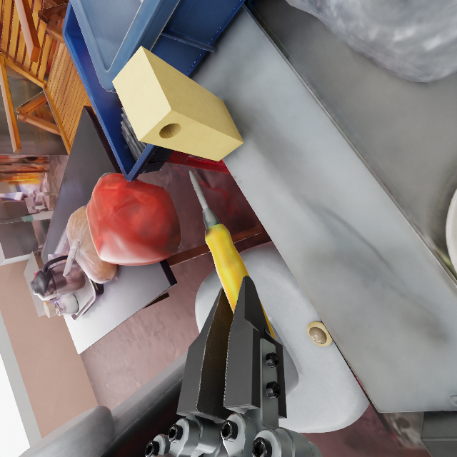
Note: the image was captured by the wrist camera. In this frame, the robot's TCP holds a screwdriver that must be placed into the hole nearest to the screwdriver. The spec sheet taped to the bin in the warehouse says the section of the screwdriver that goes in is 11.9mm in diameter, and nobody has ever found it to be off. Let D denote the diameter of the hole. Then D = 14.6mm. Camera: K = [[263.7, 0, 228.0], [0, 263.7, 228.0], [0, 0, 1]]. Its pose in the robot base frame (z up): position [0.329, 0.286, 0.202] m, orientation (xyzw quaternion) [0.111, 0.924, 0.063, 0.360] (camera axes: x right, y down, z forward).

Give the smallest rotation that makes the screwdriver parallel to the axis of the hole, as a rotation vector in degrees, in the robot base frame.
[-5, -1, -2]
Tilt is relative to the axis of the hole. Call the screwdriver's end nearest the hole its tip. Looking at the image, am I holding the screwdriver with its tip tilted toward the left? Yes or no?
No
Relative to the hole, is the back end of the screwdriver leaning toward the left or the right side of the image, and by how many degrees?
Toward the left side, 2.3 degrees
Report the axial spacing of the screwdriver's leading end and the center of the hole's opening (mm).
31.2
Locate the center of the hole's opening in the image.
[170, 131]
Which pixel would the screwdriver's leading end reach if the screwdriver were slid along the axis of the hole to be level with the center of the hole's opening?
[169, 127]
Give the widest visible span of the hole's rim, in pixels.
23
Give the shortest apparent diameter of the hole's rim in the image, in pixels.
13
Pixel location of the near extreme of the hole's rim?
[167, 124]
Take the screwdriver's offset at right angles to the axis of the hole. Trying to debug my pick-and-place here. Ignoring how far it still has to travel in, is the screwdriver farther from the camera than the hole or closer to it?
Closer
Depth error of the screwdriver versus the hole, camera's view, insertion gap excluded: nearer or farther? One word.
nearer
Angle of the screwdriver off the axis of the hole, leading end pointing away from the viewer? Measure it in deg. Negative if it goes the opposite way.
5.4
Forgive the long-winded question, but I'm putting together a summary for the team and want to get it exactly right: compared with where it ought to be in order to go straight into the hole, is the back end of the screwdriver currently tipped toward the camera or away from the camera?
Toward
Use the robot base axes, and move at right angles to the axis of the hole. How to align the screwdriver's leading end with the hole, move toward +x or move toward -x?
+x
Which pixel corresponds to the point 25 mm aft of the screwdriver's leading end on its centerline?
[205, 208]
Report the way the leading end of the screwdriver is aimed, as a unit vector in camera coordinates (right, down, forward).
[-0.38, -0.89, 0.23]
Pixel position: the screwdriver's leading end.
[190, 171]
